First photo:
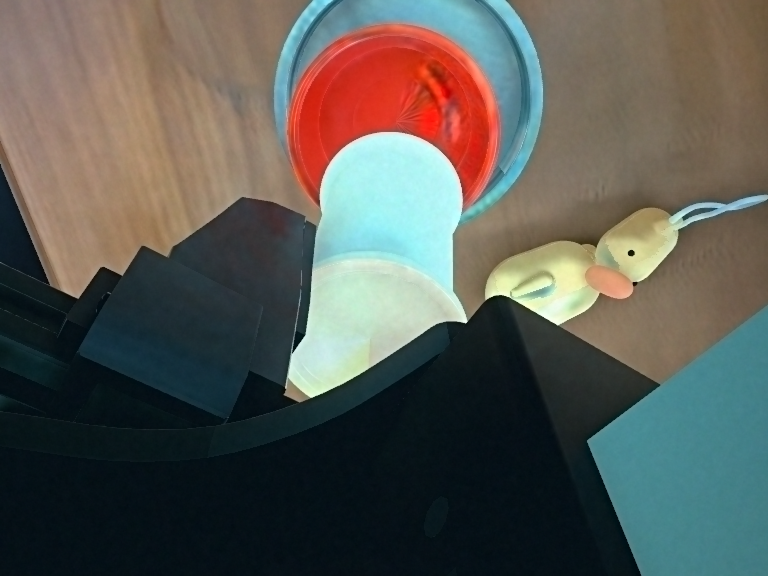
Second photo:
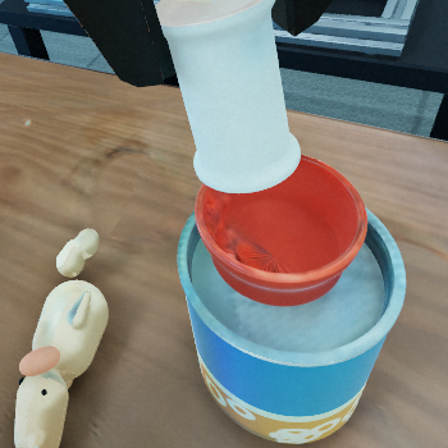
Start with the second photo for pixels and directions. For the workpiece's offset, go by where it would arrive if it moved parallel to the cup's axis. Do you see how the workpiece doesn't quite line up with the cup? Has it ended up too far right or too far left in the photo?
It's ended up too far left.
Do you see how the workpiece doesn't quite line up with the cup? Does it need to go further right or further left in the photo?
It needs to go further right.
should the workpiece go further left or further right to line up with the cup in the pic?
further right
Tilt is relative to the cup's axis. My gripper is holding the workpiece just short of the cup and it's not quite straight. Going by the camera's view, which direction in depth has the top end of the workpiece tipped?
Away from the camera
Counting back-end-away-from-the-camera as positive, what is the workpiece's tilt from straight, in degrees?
8 degrees
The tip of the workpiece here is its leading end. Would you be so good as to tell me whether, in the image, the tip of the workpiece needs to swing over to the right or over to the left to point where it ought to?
It needs to swing 9° over to the left.
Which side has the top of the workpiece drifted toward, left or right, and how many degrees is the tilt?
Left, 9°
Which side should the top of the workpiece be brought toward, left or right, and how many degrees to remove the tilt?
Right, 9°
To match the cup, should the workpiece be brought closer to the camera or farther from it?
Closer
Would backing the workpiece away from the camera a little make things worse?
Yes
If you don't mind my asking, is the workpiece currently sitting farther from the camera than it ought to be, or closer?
farther
